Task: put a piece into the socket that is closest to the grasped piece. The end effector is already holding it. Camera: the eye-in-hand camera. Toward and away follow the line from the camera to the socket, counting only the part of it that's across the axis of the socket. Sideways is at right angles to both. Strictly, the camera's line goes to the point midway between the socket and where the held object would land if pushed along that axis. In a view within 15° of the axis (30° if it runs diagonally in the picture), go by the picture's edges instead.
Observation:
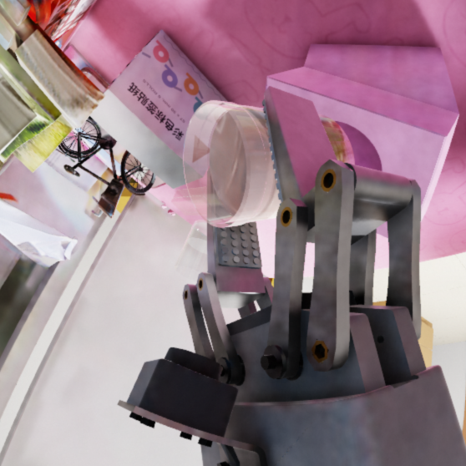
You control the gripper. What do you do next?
Swing the piece's rear end 22° down in the image, pivoting on its leading end. Shift the piece 8 mm down in the image and 8 mm away from the camera. Then slide it straight in.
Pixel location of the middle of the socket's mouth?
(338, 163)
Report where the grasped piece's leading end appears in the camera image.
(315, 161)
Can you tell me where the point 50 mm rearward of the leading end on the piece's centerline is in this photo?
(235, 163)
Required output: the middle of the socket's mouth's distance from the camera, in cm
21.2 cm
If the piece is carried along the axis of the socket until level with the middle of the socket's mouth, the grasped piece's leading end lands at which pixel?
(338, 145)
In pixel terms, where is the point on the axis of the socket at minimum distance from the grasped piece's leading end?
(314, 180)
